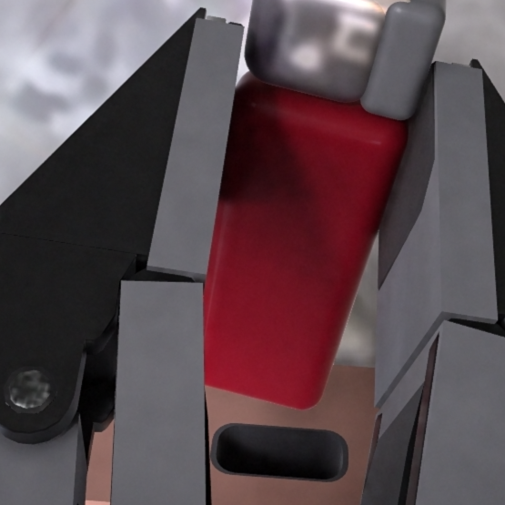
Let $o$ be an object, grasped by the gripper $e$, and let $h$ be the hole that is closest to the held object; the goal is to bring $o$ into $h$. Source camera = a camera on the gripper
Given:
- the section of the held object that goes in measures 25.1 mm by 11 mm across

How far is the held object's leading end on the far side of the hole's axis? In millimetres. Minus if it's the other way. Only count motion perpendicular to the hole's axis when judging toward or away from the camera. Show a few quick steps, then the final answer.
Leading end at x=254, y=384, hole at x=279, y=451
Gap along the axis ≈ 22.5 mm
Pushed straight in, it lands at x=251, y=455
Its miss has a component of 5.9 px towards the camera
Scale that way ≈ 4.08 px/mm
Offset = 5.9 / 4.08 = 1.4 mm
Answer: -1.4
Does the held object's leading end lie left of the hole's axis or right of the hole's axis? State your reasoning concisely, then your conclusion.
Leading end at x=254, y=384, hole at x=279, y=451
Gap along the axis ≈ 22.5 mm
Pushed straight in, it lands at x=251, y=455
Its miss has a component of 28.2 px left
Scale that way ≈ 4.89 px/mm
Offset = 28.2 / 4.89 = 5.8 mm
Answer: Left
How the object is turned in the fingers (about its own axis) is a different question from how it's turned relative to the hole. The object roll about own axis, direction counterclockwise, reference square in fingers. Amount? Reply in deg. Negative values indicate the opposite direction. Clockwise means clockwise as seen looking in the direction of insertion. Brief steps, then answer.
Across its leading end, its midline runs from x=194, y=368 to x=314, y=400
Square in the fingers, that would run from x=192, y=374 to x=315, y=393
So it's rolled about 8° clockwise
Answer: -8
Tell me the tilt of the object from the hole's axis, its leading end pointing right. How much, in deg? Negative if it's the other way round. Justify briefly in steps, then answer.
Leading end at x=254, y=384
50 mm back along its center line: x=310, y=164
If it were straight, that would be at x=264, y=159
The difference has a component of 46.0 px right
At about 6.91 px/mm, that's 46.0 / 6.91 = 6.7 mm
Its rear end leans asin(6.7 / 50) = 8° that way, so its leading end points left
Answer: -8
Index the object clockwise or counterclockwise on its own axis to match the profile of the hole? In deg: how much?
7° counterclockwise
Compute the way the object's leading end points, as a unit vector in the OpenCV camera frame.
[-0.17, 0.73, 0.66]
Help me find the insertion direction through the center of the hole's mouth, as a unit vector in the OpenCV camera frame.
[-0.04, 0.74, 0.67]
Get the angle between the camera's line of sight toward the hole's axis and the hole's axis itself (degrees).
36
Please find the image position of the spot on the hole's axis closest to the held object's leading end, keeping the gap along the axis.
x=285, y=380
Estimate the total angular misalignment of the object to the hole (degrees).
8
